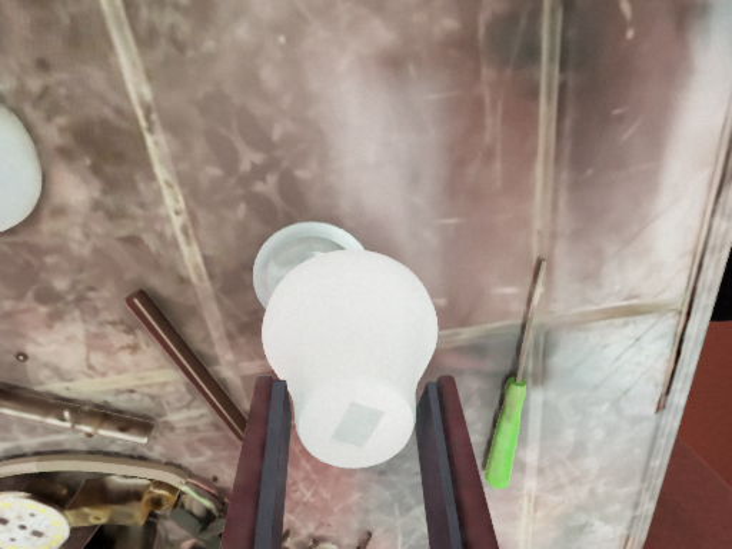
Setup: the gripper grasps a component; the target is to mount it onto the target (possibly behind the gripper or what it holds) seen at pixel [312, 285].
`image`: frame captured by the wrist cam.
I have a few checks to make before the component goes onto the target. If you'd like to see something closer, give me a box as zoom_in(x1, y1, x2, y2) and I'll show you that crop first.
zoom_in(240, 230, 510, 500)
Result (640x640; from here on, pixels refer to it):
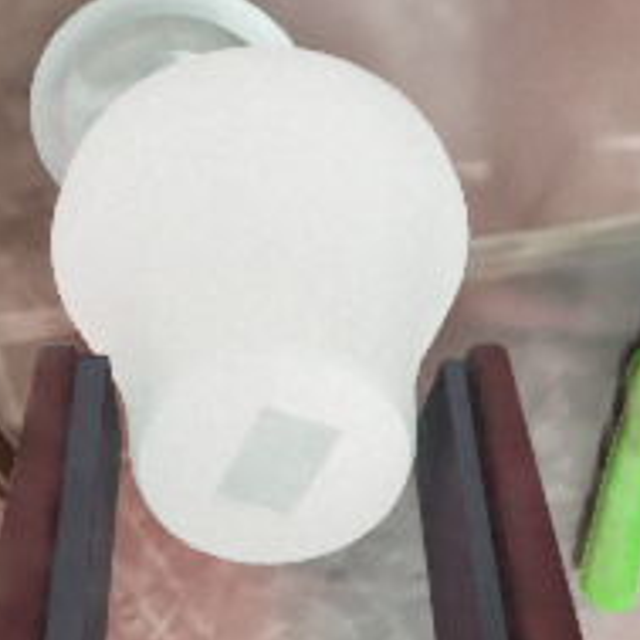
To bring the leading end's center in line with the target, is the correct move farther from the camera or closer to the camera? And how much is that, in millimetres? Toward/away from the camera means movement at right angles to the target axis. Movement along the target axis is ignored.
closer, 0.6 mm
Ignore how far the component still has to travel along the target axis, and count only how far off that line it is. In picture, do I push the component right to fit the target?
No
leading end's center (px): (261, 224)
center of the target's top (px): (172, 130)
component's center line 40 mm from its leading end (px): (272, 418)
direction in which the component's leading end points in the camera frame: [-0.07, -0.42, 0.91]
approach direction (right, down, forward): [-0.06, -0.40, 0.92]
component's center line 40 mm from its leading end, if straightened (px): (269, 411)
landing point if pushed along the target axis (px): (256, 137)
